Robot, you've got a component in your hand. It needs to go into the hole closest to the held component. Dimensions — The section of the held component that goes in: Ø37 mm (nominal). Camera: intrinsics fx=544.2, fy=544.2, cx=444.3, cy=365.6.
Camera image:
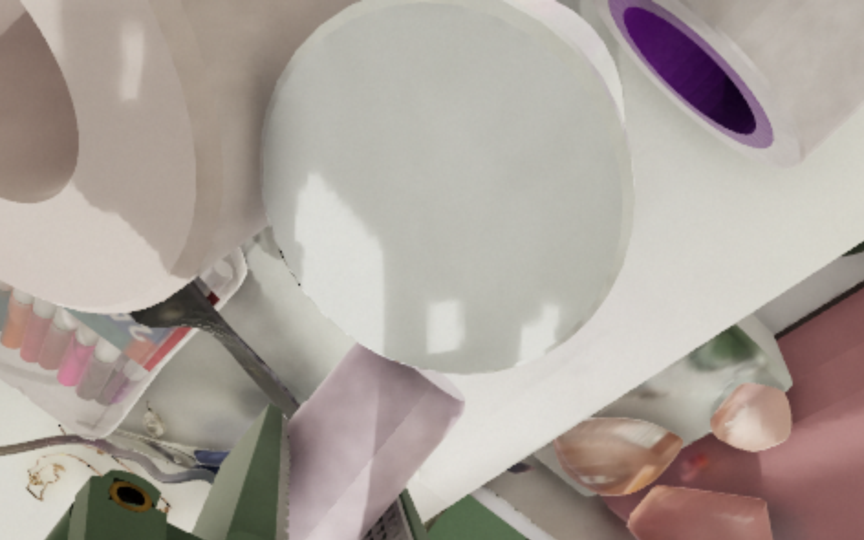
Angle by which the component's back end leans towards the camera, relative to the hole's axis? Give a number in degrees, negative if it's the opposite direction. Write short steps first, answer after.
Leading end at [421, 364]
50 mm back along its center line: [314, 494]
If it were straight, that would be at [325, 470]
The difference has a component of 30.0 px closer to the camera
At about 2.16 px/mm, that's 30.0 / 2.16 = 13.9 mm
Its back end leans asin(13.9 / 50) = 16° that way, so its leading end points farther from the camera
Answer: 16

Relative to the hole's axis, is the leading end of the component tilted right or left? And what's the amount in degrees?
3 degrees left

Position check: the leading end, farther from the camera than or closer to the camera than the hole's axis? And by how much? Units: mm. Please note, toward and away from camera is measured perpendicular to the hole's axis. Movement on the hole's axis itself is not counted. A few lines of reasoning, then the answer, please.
Leading end at [421, 364], hole at [687, 73]
Gap along the axis ≈ 93.7 mm
Pushed straight in, it lands at [685, 75]
Its miss has a component of 2.4 px farther from the camera
Scale that way ≈ 1.24 px/mm
Offset = 2.4 / 1.24 = 1.9 mm
Answer: 1.9 mm farther

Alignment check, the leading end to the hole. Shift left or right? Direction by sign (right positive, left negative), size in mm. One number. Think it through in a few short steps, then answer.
Leading end at [421, 364], hole at [687, 73]
Gap along the axis ≈ 93.7 mm
Pushed straight in, it lands at [685, 75]
Its miss has a component of 0.7 px left
Scale that way ≈ 4.58 px/mm
Offset = 0.7 / 4.58 = 0.2 mm
Answer: 0.2

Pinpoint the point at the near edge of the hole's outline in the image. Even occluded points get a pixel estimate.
[706, 52]

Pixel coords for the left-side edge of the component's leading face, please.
[375, 325]

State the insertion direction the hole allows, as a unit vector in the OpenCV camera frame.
[0.63, -0.68, -0.37]

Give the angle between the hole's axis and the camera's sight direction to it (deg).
77

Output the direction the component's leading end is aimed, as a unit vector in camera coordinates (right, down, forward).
[0.64, -0.76, -0.10]

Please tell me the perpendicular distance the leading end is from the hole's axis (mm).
2.0
